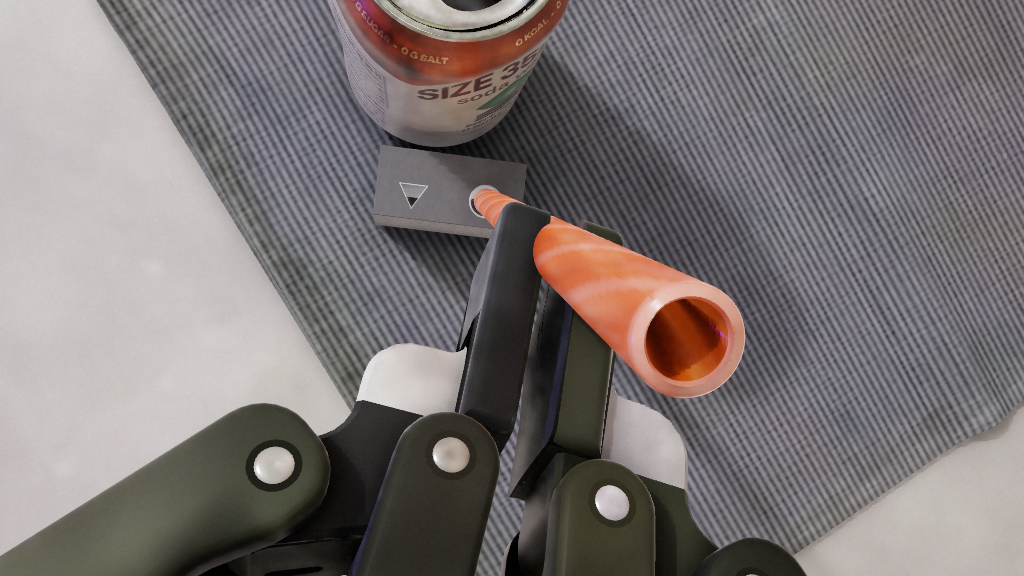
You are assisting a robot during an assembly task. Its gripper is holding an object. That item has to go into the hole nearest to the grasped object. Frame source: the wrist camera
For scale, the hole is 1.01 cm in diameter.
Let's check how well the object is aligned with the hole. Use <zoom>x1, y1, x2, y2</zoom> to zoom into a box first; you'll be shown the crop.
<zoom>420, 150, 520, 250</zoom>
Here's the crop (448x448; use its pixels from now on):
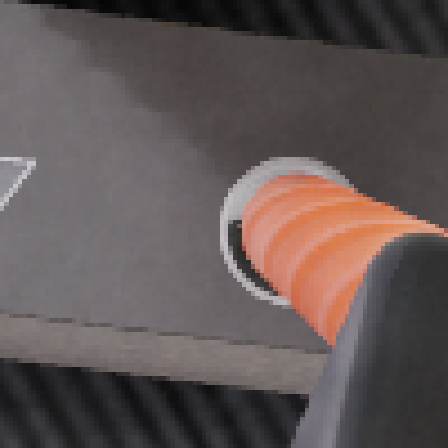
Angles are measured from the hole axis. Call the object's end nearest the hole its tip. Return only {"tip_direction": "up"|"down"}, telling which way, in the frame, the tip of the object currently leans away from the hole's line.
{"tip_direction": "up"}
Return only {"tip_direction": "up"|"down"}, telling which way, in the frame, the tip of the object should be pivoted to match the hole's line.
{"tip_direction": "down"}
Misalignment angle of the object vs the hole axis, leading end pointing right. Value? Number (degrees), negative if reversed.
2
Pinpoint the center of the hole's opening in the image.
(293, 231)
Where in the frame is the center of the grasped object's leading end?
(298, 230)
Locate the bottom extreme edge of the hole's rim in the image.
(293, 298)
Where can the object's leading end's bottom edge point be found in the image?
(298, 287)
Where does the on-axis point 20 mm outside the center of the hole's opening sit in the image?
(324, 199)
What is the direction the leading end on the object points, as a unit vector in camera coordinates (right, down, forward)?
[-0.09, -0.14, 0.99]
